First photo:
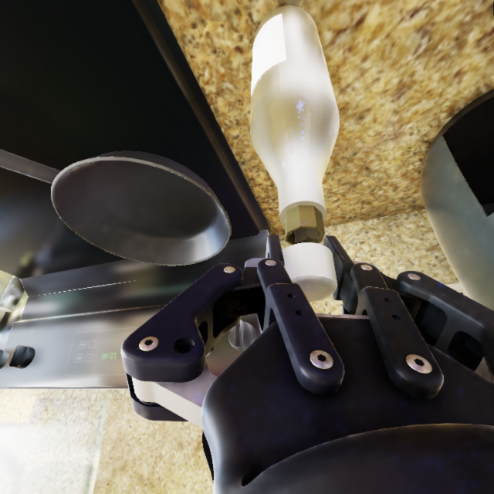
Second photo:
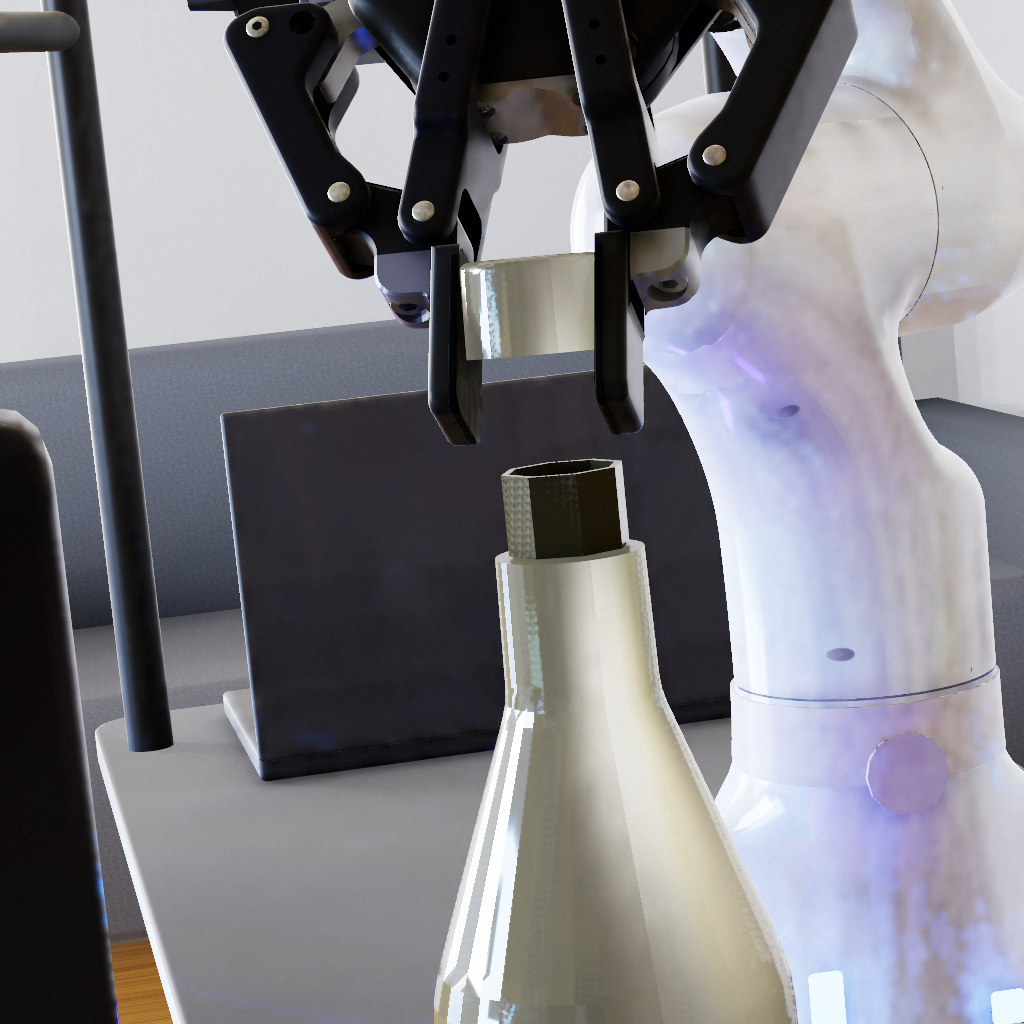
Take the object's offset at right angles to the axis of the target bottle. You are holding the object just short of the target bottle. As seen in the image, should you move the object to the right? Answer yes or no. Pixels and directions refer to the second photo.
Yes

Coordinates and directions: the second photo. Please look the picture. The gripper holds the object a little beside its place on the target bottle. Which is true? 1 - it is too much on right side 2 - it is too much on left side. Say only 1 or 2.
2

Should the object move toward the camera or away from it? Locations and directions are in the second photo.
toward

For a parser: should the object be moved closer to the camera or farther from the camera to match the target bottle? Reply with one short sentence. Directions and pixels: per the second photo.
It should be moved closer to the camera.

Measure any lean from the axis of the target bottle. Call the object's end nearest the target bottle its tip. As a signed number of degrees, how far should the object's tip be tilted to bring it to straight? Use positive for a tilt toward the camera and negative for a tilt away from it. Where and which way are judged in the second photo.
-4°
